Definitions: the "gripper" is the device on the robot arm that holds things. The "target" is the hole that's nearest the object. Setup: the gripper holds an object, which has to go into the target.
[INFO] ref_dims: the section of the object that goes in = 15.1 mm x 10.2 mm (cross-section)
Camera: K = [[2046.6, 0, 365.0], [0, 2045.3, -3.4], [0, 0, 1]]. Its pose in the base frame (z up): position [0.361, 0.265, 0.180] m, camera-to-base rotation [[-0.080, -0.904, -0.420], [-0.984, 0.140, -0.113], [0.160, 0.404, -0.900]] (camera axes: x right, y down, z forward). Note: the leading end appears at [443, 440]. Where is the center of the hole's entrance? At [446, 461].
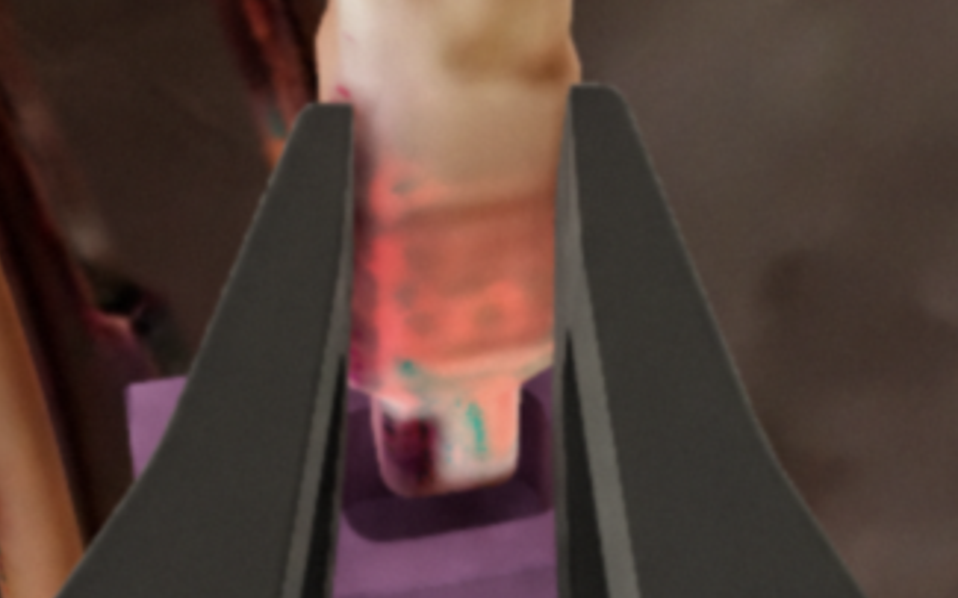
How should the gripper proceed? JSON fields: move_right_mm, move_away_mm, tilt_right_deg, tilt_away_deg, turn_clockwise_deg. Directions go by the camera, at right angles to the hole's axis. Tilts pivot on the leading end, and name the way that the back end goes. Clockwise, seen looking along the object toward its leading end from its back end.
{"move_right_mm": 0.2, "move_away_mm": 0.1, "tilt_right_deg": 0, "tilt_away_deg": 0, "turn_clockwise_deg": -2}
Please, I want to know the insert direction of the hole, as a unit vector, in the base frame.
[-0.96, 0.00, -0.28]
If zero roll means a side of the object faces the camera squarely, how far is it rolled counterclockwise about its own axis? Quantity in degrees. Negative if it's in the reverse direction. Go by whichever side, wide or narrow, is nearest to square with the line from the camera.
+10
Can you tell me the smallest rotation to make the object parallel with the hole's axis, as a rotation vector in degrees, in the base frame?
[0, 0, 0]
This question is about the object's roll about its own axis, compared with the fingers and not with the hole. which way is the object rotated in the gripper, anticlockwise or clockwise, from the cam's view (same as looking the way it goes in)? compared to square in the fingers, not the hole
anticlockwise
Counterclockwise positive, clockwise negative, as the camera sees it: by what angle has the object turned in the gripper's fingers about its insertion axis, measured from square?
11°
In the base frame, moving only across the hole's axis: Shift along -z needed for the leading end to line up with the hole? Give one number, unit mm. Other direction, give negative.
+0.1
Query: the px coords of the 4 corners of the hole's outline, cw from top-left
[323, 415], [534, 380], [574, 511], [351, 549]
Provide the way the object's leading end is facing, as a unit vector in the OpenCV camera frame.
[0.03, 0.75, 0.66]
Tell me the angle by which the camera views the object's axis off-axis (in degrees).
36 degrees
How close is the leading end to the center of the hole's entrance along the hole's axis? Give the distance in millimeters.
3.0 mm
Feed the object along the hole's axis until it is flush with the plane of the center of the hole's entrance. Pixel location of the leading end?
[444, 463]
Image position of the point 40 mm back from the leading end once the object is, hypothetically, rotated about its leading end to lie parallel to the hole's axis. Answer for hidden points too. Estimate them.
[439, 82]
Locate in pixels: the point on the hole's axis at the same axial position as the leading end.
[446, 439]
